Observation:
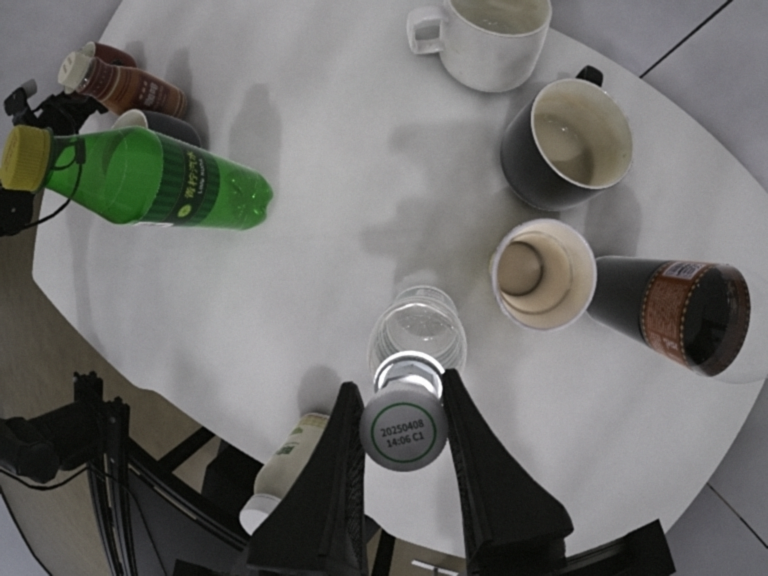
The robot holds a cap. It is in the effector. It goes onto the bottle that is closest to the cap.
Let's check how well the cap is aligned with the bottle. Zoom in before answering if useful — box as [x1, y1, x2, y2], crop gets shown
[300, 340, 450, 490]
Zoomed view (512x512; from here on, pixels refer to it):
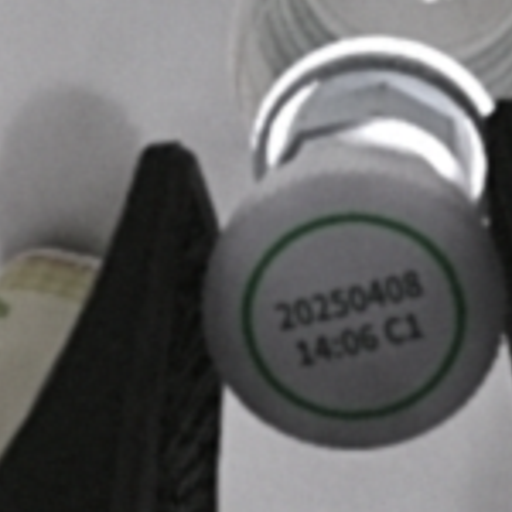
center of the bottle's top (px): [365, 214]
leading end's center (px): [356, 279]
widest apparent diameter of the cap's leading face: 281 px
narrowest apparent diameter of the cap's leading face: 262 px
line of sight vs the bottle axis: 26°
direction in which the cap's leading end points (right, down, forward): [0.08, 0.11, 0.99]
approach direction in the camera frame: [0.15, -0.11, 0.98]
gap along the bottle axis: 10 mm
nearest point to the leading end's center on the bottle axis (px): [358, 253]
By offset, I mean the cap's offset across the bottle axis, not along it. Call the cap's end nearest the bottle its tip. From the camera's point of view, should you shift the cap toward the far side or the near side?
The near side
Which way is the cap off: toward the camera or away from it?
Away from the camera, 3 mm.
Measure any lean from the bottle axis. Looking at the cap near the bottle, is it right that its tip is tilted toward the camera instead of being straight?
No
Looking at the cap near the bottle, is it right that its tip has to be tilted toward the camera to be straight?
Yes
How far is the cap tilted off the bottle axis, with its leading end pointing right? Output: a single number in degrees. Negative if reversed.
-2
